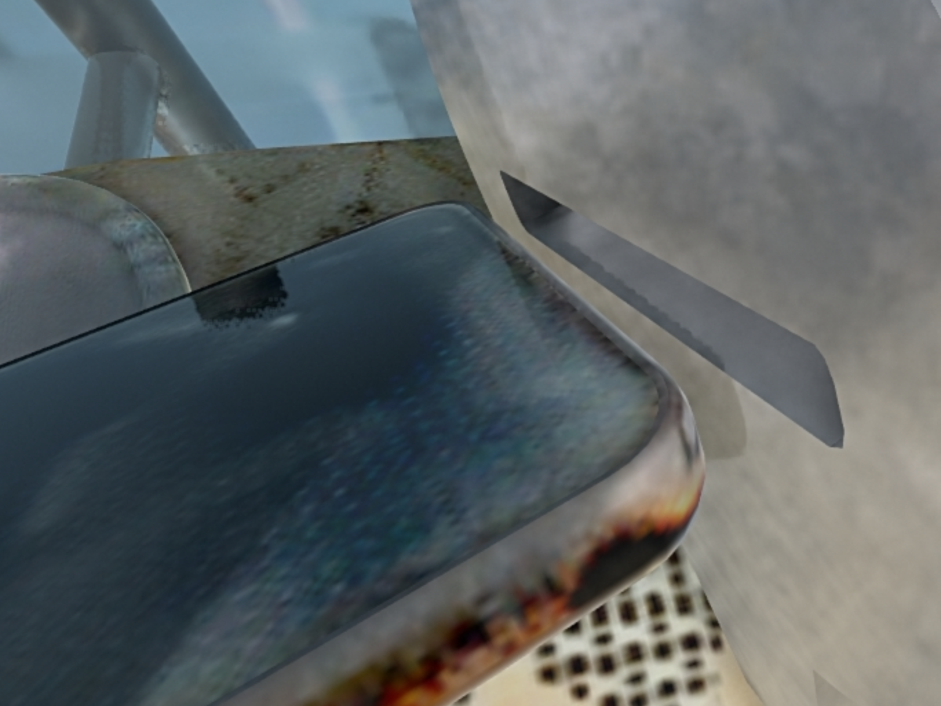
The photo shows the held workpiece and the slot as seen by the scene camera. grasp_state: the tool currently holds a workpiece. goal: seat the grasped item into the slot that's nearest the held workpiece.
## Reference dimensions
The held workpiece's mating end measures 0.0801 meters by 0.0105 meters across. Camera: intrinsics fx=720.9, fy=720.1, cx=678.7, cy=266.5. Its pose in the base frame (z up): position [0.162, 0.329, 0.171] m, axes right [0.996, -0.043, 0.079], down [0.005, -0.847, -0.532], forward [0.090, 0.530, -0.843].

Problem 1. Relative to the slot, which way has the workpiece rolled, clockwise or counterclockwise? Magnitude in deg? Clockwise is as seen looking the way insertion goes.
1 degree clockwise
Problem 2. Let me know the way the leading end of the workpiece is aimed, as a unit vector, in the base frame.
[0.87, 0.50, -0.03]
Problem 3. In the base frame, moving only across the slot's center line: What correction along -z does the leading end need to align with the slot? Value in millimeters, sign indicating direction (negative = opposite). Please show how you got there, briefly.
Move toward the bottom of the picture ≈ 0.3 mm, along [0.47, -0.74, -0.47]
Move to the far side ≈ 0.1 mm, along [-0.25, 0.40, -0.88]
z: 0.3 × -0.47 + 0.1 × -0.88 = -0.2 mm
=> 0.2
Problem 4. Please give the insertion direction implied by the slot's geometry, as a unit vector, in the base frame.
[0.84, 0.54, 0.00]
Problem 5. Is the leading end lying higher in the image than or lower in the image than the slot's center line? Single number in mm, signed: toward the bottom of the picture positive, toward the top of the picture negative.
-0.3
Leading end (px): (559, 292)
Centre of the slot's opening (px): (614, 266)
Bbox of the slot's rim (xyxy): [504, 173, 844, 432]
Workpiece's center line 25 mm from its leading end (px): (351, 388)
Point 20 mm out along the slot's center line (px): (467, 344)
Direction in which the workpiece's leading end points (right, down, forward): [0.84, -0.40, 0.37]
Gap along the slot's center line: 7.8 mm
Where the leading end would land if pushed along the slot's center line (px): (613, 263)
